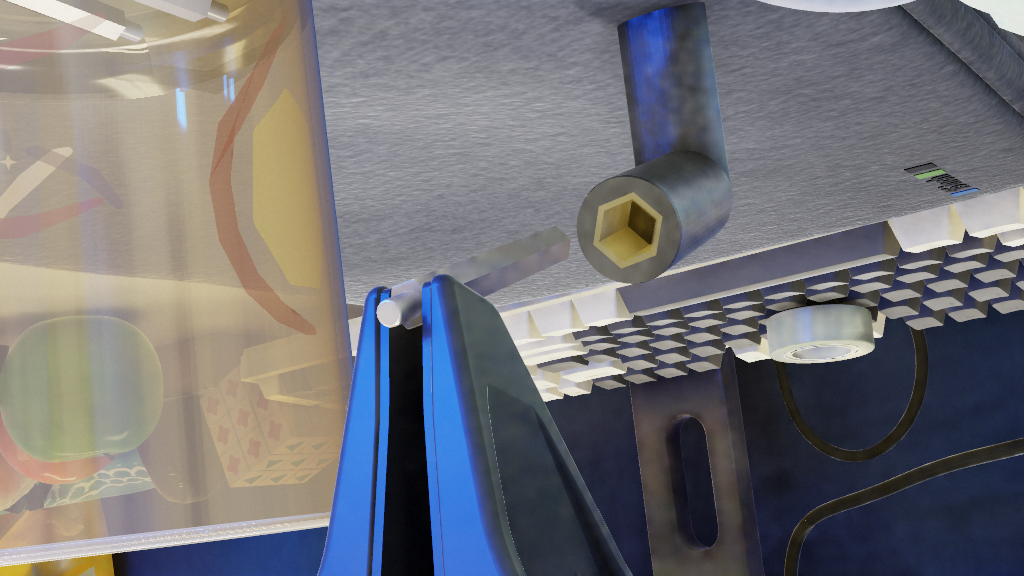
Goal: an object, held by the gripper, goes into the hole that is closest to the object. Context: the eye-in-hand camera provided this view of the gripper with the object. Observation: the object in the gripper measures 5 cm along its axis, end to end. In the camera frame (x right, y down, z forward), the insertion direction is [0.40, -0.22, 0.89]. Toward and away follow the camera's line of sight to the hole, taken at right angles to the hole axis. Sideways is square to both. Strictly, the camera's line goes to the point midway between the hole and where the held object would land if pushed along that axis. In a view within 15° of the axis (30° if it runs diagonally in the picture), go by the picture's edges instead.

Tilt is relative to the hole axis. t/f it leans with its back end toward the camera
true
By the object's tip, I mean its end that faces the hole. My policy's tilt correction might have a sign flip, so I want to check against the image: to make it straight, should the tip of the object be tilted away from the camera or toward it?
The tip should be tilted toward the camera.
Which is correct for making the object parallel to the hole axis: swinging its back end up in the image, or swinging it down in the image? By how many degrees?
Down, 2 degrees
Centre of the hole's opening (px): [627, 230]
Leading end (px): [553, 245]
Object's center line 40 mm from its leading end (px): [429, 296]
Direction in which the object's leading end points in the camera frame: [0.36, -0.17, 0.92]
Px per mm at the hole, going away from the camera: 6.0
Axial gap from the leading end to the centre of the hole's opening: 26 mm
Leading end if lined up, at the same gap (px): [566, 265]
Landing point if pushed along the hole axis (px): [616, 213]
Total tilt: 4 degrees
